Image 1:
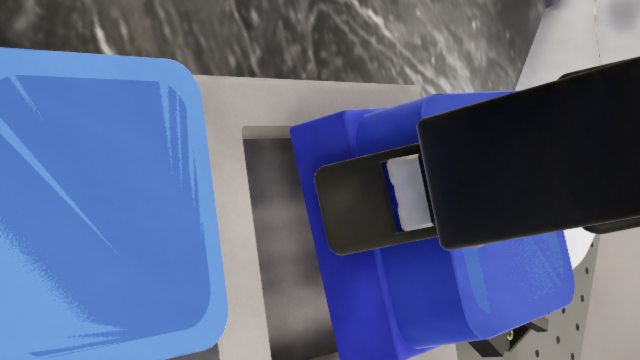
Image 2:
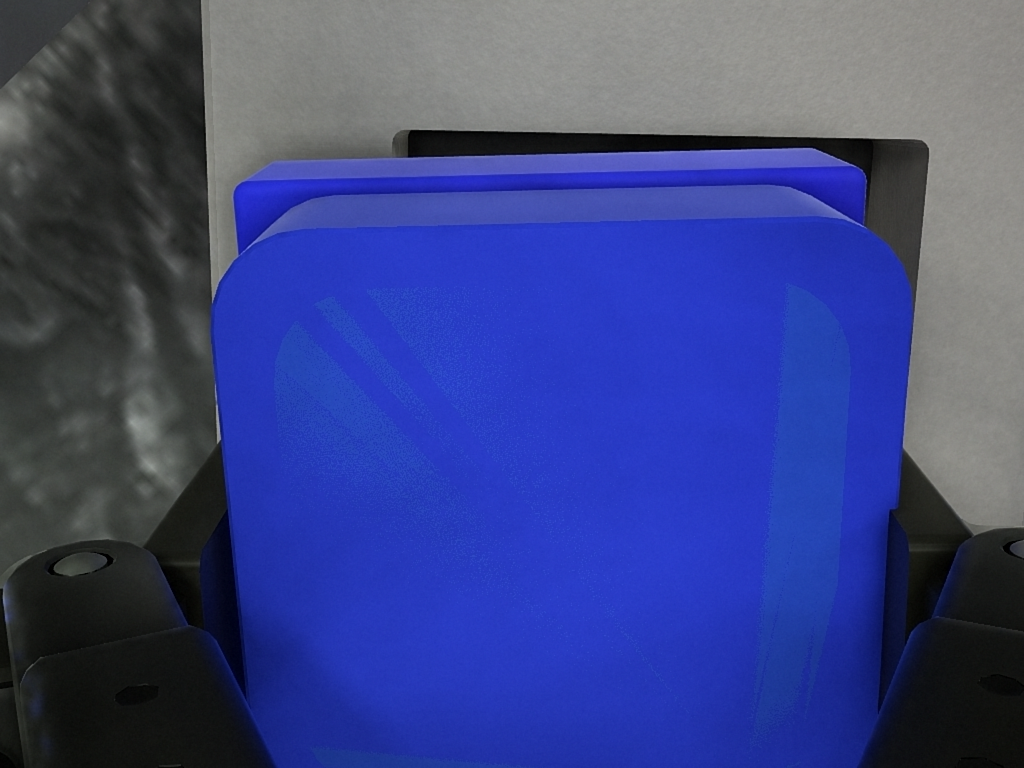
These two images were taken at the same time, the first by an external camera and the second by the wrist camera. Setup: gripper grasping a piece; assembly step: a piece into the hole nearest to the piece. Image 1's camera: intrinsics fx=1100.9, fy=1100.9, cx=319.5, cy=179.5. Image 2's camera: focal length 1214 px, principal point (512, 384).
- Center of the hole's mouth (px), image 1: (335, 243)
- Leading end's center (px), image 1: (384, 232)
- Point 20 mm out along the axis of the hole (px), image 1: (396, 236)
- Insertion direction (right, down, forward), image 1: [-0.79, 0.14, 0.60]
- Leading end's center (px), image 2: (547, 418)
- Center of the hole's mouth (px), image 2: (649, 396)
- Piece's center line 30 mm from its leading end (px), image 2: (559, 517)
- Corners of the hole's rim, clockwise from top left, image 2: (392, 129), (930, 139), (883, 639), (393, 631)
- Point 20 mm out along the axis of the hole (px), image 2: (670, 438)
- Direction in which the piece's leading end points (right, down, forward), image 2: [-0.01, -0.29, 0.96]
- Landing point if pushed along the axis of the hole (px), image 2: (545, 404)
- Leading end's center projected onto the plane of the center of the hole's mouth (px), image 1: (362, 235)

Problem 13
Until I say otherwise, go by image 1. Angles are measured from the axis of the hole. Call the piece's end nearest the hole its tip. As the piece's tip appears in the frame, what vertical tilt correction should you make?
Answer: Tip tilted up

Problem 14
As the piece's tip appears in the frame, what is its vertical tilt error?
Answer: Tip tilted down

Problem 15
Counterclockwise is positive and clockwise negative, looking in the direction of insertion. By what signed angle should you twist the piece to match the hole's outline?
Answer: -2.4°

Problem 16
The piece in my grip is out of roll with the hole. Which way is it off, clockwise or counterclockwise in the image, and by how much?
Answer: Counterclockwise, by 2.4°.

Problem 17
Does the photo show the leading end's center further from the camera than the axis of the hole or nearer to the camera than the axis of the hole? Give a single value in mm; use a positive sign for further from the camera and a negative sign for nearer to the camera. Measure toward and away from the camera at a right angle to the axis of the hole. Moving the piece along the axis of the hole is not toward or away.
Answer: 13

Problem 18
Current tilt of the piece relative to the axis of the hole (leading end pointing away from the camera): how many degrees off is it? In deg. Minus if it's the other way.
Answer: 0.6

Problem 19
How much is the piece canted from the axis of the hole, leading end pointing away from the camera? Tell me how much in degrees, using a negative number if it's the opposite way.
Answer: 0.6

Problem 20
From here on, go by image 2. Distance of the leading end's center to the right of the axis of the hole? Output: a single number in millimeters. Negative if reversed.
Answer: -13
